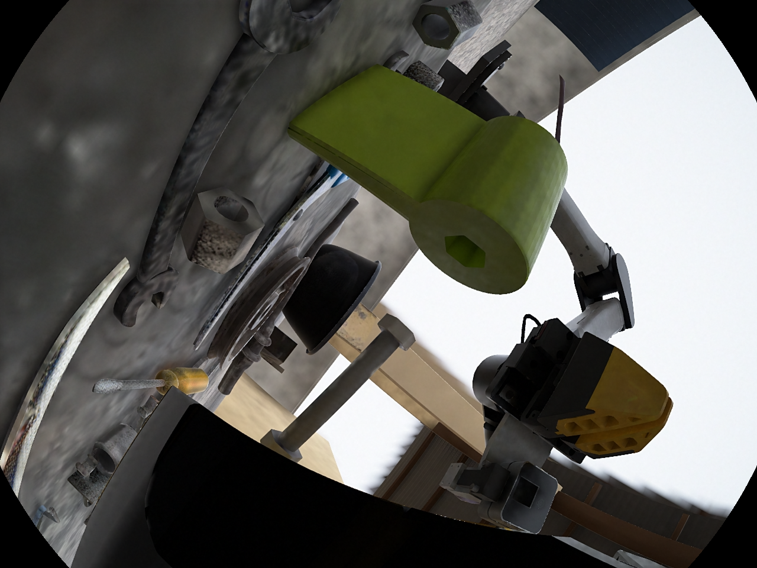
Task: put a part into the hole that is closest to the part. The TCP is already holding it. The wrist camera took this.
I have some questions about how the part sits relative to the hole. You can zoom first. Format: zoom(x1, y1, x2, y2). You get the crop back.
zoom(260, 140, 580, 460)
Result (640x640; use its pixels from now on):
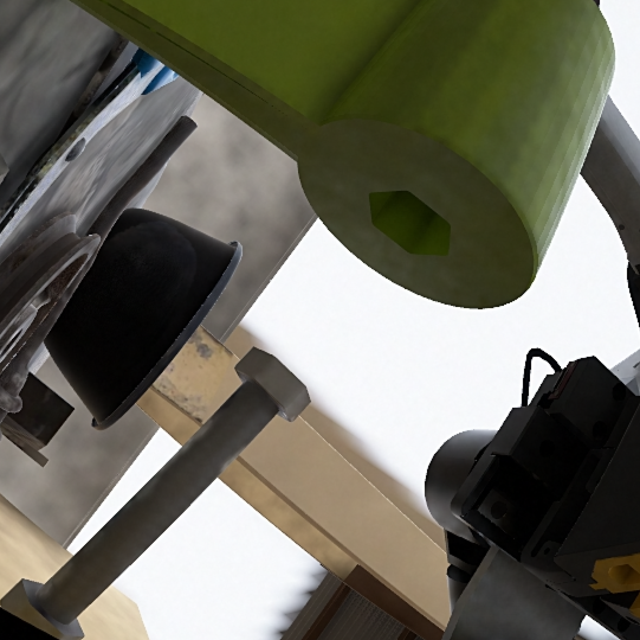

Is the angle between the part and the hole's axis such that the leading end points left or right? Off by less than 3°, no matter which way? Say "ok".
Right

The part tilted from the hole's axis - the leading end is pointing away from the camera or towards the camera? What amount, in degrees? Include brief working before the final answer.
If it were straight, the part would be seen about 78° from end-on
It's seen about 78° from end-on
Its rear end leans 78 - 78 = 0°
So: 0°

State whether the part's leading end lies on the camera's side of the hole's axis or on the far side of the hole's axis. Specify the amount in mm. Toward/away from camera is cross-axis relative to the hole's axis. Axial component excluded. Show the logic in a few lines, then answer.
Leading end at (282, 374), hole at (409, 224)
Gap along the axis ≈ 29.1 mm
Pushed straight in, it lands at (388, 218)
Its miss has a component of 7.2 px away from the camera
Scale that way ≈ 3.41 px/mm
Offset = 7.2 / 3.41 = 2.1 mm
So: Far side, 2.1 mm

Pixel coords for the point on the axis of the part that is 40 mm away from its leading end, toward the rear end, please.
(75, 586)

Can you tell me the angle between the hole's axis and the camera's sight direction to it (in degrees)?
58°

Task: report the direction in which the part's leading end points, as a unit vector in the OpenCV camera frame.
[0.68, -0.68, 0.27]

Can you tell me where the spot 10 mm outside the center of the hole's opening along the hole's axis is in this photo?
(376, 275)

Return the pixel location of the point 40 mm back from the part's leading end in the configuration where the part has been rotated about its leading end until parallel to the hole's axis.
(105, 611)

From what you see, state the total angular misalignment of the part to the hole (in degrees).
7°
